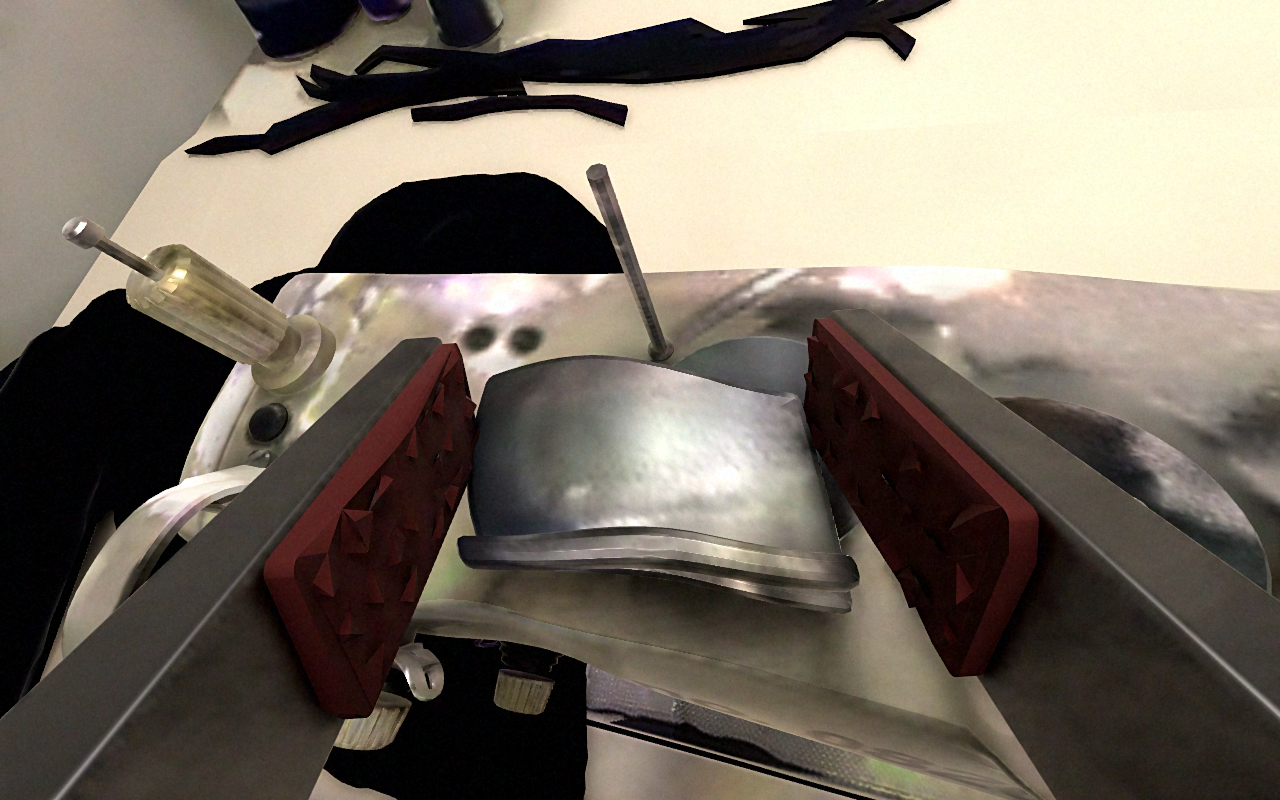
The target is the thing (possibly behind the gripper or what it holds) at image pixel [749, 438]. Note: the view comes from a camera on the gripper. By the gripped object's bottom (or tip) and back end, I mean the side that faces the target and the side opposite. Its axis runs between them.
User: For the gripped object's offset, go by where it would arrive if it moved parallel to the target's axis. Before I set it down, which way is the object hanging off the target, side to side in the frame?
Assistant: Left
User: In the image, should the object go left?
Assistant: No
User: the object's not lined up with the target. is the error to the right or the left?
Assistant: to the left
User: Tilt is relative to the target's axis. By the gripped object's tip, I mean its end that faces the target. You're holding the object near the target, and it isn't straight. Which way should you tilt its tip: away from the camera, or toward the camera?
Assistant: away
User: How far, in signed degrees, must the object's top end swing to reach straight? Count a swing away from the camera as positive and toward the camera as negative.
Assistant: -1.8°
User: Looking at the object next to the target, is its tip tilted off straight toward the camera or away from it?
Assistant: Its tip is tilted off toward the camera.
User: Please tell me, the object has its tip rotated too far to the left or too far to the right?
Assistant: Too far to the left.
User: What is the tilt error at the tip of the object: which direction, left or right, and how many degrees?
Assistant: Left, 12.5°
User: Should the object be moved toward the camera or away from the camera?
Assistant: away from the camera
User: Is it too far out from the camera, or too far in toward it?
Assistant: Too far in toward the camera, 3 mm.
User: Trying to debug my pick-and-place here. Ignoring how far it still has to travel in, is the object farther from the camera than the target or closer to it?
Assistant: Closer
